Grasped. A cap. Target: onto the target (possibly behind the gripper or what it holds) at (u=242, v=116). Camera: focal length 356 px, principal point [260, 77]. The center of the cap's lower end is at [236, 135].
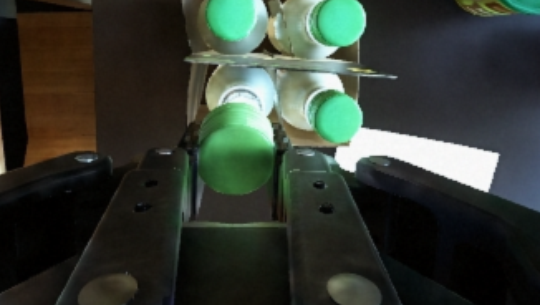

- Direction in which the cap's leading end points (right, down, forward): [-0.05, -0.31, 0.95]

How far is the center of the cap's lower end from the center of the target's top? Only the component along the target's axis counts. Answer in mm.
Hard to tell from nearly end-on: roughly 48 to 67 mm. A look from the side would settle it.
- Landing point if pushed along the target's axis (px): [236, 106]
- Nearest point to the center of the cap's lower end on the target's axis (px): [244, 149]

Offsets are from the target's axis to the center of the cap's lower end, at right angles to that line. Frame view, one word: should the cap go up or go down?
down

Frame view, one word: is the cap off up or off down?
up

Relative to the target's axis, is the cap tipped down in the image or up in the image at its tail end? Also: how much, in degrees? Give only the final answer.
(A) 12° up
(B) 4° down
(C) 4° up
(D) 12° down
D
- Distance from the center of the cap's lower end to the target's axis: 5.6 mm
